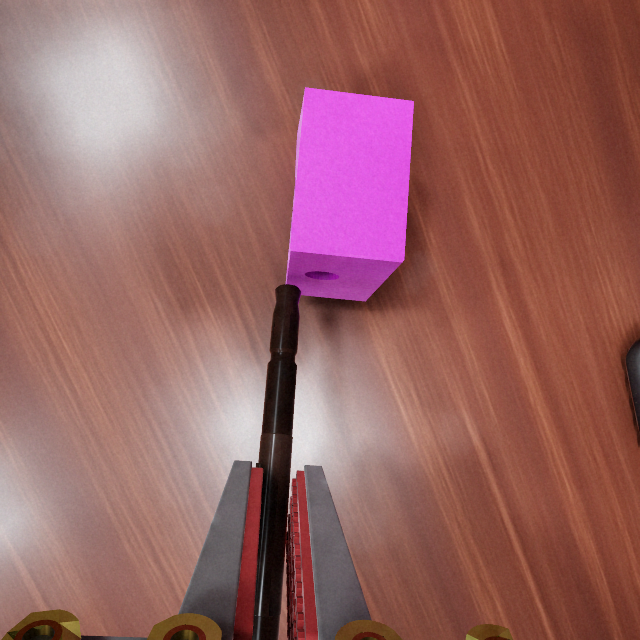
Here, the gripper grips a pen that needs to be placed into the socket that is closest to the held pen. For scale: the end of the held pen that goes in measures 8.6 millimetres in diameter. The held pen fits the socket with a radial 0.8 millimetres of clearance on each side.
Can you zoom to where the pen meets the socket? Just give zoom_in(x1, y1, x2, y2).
zoom_in(210, 260, 370, 420)
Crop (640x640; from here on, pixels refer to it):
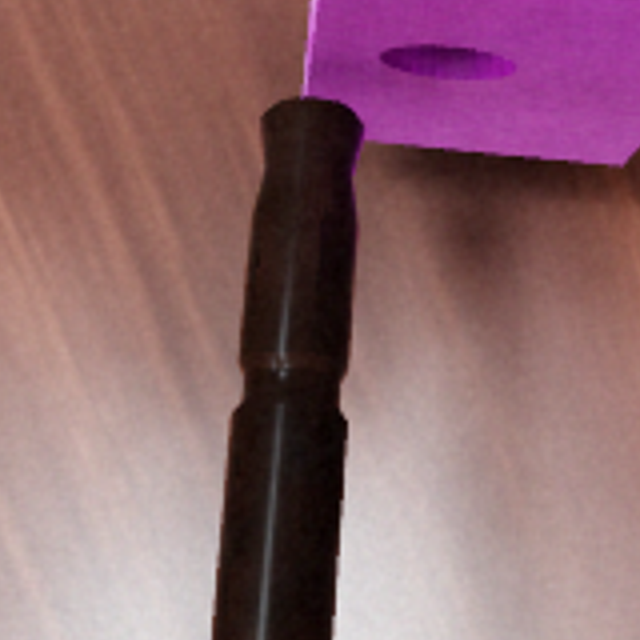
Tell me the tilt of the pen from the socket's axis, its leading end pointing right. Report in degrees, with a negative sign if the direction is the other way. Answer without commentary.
-1
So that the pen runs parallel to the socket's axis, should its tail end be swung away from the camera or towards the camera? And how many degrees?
away, 11°
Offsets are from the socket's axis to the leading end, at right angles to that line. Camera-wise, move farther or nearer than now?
Nearer
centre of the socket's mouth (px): (448,63)
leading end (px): (313,114)
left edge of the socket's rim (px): (378,56)
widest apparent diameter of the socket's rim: 139 px
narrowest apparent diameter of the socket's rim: 32 px
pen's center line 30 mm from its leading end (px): (283,501)
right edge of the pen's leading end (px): (366,118)
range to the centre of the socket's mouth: 16.1 cm
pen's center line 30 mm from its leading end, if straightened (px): (276,510)
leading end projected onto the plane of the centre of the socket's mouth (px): (317,70)
